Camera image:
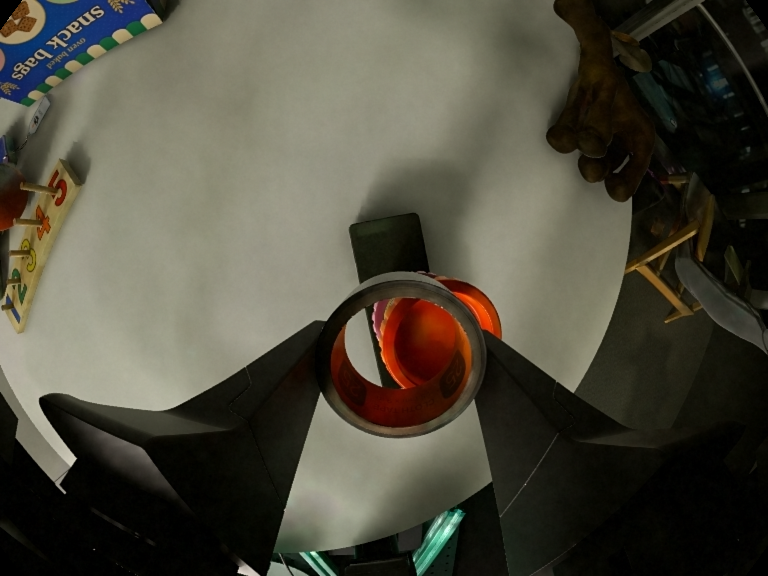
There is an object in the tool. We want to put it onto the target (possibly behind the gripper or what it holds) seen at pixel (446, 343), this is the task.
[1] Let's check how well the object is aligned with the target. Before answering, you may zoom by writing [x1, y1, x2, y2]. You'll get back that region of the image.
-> [220, 180, 580, 540]
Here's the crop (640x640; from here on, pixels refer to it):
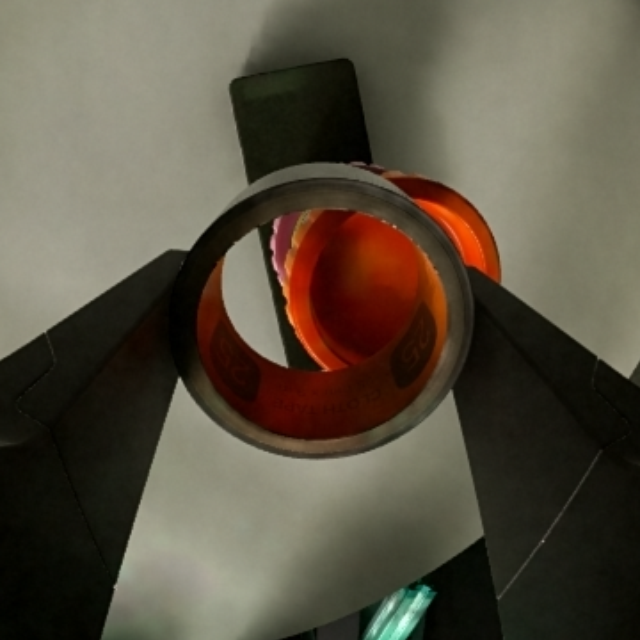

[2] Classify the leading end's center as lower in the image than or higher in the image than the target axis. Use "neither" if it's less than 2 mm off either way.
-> Higher

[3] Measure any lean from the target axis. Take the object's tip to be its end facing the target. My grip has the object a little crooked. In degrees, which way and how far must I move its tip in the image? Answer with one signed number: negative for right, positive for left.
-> 7°
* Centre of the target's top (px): (402, 290)
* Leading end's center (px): (320, 283)
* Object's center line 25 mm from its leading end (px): (325, 332)
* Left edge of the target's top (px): (289, 294)
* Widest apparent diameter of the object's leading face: 242 px
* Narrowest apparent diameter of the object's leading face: 225 px
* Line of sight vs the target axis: 23 deg
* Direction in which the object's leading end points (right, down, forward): [0.02, -0.14, 0.99]
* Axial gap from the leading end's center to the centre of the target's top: 12.6 mm
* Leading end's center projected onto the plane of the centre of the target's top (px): (311, 267)
